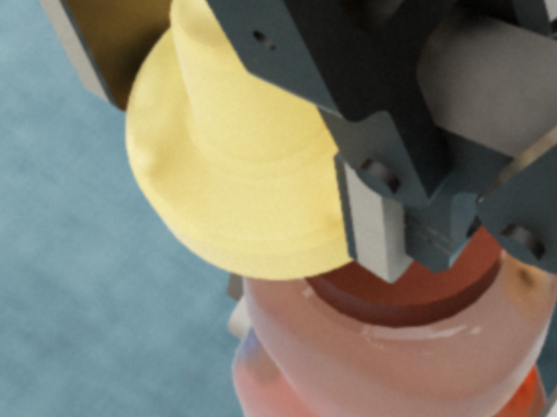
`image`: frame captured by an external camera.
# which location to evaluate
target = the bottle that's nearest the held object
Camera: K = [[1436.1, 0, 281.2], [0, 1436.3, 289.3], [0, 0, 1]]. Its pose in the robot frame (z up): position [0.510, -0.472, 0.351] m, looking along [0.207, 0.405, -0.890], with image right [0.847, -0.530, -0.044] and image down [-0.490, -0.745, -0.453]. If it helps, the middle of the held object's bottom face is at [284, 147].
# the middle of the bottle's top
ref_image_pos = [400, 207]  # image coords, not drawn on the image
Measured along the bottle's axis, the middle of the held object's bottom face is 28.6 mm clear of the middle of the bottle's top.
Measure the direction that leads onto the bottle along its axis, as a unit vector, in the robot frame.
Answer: [0.00, 0.00, -1.00]
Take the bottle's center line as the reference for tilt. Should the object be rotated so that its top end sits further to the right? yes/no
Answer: yes
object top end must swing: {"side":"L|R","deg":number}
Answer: {"side":"R","deg":5}
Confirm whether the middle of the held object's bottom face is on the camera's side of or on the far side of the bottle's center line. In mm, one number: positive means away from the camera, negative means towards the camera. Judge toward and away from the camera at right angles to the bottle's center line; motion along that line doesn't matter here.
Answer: -6.2
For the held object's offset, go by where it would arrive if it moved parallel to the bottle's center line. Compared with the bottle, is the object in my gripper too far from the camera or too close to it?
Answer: It's too close to the camera.
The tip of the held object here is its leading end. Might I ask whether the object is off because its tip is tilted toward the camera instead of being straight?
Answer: No
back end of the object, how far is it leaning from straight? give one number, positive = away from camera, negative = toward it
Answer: -9°
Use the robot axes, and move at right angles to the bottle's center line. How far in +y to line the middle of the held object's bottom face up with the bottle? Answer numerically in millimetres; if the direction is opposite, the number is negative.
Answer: -4.6
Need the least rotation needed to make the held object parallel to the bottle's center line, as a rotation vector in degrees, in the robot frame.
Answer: [-5, 9, 0]
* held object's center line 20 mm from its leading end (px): [265, 87]
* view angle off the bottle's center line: 30°
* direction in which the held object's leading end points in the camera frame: [0.13, 0.31, 0.94]
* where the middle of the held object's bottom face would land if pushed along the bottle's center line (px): [292, 241]
